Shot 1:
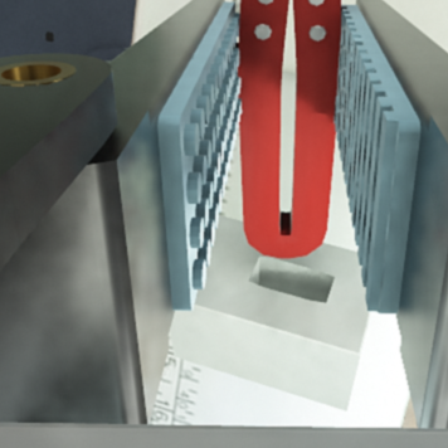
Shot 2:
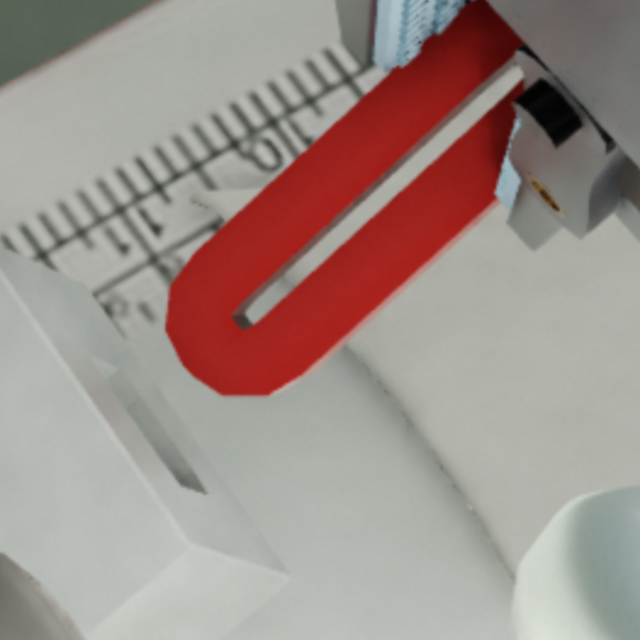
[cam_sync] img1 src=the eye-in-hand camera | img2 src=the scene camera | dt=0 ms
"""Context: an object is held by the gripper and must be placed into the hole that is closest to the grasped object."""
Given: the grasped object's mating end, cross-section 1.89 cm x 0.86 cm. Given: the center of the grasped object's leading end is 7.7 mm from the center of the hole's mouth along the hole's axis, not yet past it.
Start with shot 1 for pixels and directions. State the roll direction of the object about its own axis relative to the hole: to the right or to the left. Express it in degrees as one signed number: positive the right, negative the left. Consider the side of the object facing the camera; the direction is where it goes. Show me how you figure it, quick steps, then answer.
Across its leading end, its midline runs from (262, 246) to (307, 246)
Matched to the hole, that would run from (263, 241) to (306, 251)
So it's rolled about 17° to the right
=> +17
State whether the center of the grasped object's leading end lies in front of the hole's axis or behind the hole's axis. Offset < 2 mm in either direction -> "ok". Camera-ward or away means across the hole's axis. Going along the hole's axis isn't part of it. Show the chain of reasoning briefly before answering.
Shot 1: leading end at (284, 246), hole at (291, 278)
Shot 2: leading end at (194, 367), hole at (149, 425)
Let g be the gap along the axis, d the offset away from shot 1's camera, and s the offset to the right in shot 1
s ≈ -2.4 mm
In shot 1 it looks 7.5 mm out along the axis: 0.63 g + 0.78 d + 0.01 s = 7.5
In shot 2 it looks 8.3 mm out along the axis: 0.97 g + 0.23 d - 0.04 s = 8.3
Solving: g = 7.6 mm, d = 3.5 mm
=> behind
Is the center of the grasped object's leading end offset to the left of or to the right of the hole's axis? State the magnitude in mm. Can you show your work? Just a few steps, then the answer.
Leading end at (284, 246), hole at (291, 278)
Gap along the axis ≈ 7.7 mm
Pushed straight in, it lands at (283, 267)
Its miss has a component of 9.5 px to the left
Scale that way ≈ 4.03 px/mm
Offset = 9.5 / 4.03 = 2.4 mm
=> 2.4 mm left
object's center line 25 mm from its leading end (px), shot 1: (286, 167)
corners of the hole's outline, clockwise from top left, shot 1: (260, 254), (335, 275), (325, 304), (247, 282)
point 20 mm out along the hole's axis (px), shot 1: (297, 221)
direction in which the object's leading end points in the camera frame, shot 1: [-0.03, 0.76, 0.65]
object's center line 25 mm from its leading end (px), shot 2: (351, 224)
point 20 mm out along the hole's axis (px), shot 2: (278, 315)
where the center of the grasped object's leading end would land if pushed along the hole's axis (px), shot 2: (145, 409)
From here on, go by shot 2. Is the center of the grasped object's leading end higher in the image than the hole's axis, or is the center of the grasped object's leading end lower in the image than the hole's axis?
higher
